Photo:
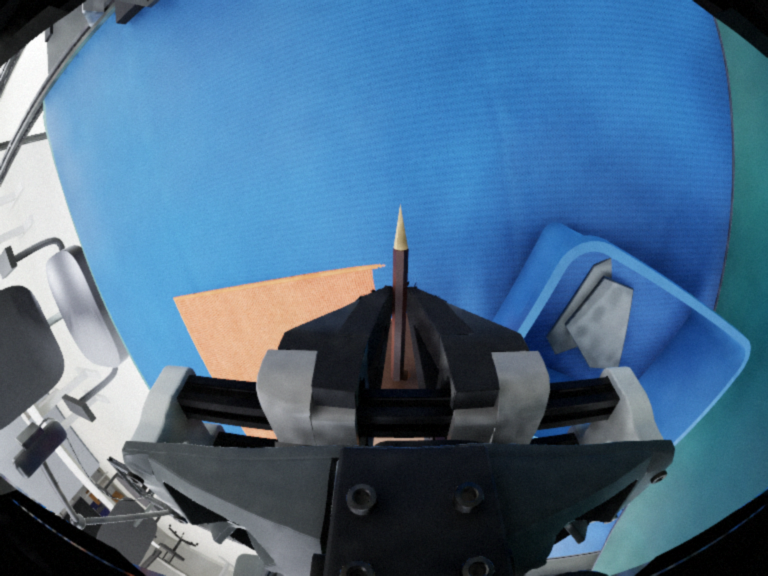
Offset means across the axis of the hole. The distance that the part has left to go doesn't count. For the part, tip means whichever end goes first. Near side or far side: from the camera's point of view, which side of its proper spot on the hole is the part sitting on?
Near side
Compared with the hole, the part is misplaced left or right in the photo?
Left
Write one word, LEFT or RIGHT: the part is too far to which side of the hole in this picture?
LEFT
